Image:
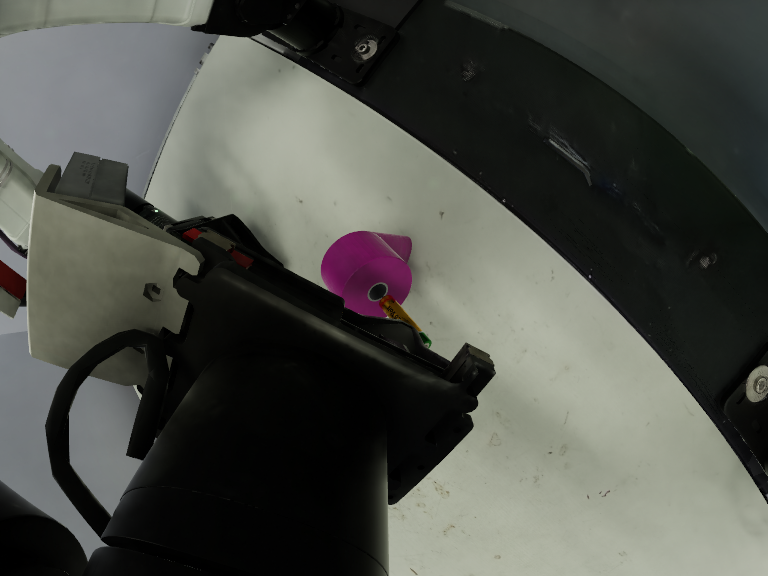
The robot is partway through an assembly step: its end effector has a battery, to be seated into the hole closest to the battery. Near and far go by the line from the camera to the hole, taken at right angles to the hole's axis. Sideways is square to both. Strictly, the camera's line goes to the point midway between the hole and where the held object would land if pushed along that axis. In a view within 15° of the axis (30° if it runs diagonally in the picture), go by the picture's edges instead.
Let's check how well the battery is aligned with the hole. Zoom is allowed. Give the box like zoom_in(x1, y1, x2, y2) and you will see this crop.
zoom_in(340, 250, 440, 350)
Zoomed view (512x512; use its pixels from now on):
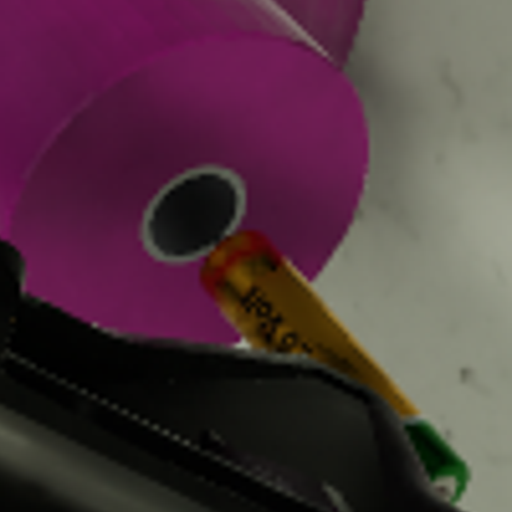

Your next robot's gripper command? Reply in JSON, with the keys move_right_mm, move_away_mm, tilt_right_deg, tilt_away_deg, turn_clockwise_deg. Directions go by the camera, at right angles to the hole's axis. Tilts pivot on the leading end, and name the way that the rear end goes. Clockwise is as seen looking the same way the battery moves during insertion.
{"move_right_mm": -0.3, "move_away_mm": 0.1, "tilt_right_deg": -1, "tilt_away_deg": -4, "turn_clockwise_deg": 0}

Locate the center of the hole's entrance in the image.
(194, 215)

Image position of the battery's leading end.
(233, 260)

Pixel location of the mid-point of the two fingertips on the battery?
(251, 376)

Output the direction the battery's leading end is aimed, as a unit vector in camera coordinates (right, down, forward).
[-0.50, -0.58, 0.64]

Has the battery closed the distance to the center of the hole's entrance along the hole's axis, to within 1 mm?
No

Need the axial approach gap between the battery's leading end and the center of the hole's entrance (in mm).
10 mm

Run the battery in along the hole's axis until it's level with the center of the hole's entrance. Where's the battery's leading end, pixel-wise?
(195, 213)

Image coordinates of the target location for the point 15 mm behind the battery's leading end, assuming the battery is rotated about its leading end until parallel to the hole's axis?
(293, 335)
